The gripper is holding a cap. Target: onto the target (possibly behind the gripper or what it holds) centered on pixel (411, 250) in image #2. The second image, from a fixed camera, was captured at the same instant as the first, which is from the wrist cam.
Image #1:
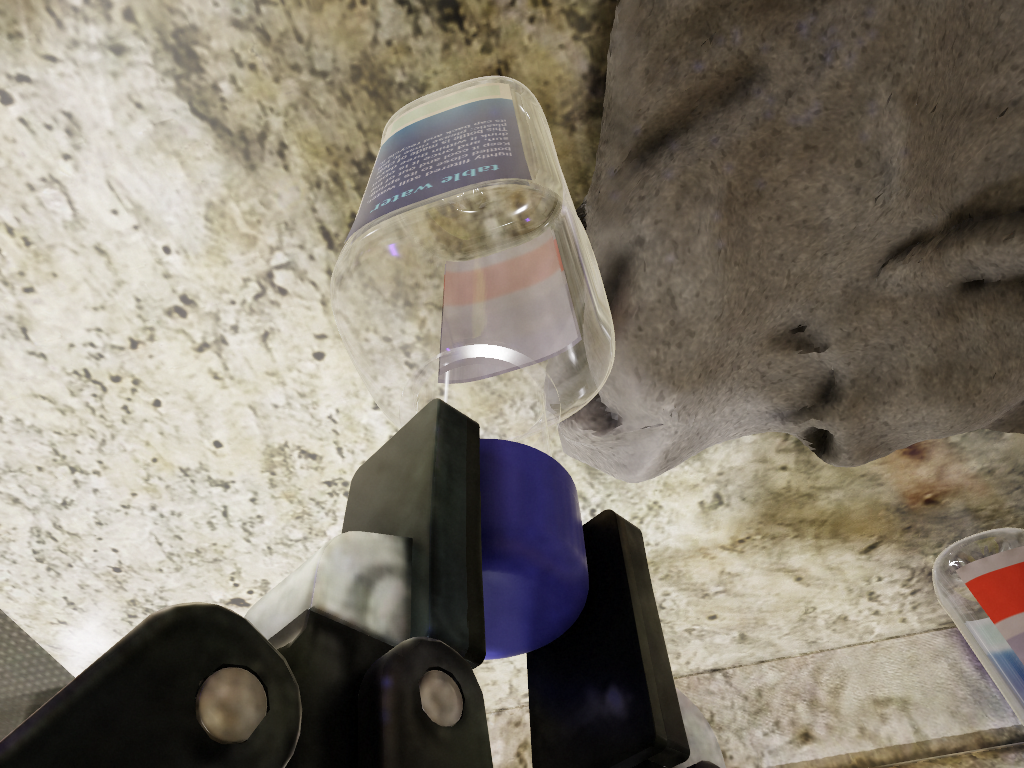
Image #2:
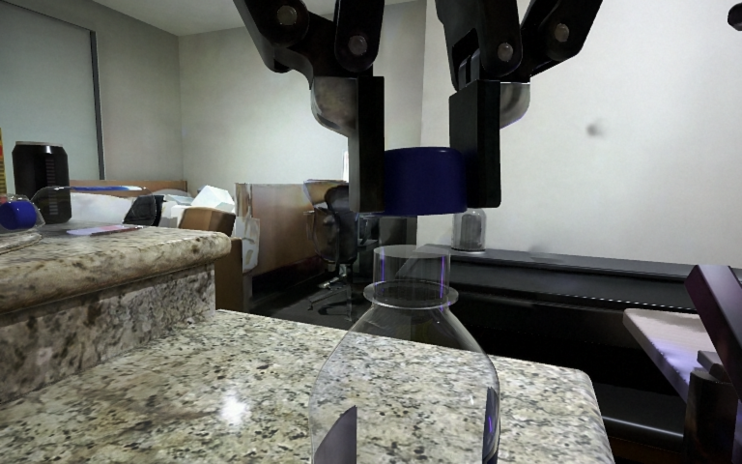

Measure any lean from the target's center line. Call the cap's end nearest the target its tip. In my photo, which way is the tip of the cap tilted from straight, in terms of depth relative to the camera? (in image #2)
Toward the camera
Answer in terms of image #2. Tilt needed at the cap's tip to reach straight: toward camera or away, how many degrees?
Away, 2.2°
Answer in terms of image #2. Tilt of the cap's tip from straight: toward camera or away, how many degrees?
Toward, 2.2°
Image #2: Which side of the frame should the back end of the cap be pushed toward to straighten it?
Right
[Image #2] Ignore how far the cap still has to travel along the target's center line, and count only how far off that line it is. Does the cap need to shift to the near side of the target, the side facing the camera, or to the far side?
far
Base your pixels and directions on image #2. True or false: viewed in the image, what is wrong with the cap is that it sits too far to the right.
True
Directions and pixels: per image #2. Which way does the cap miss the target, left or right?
right
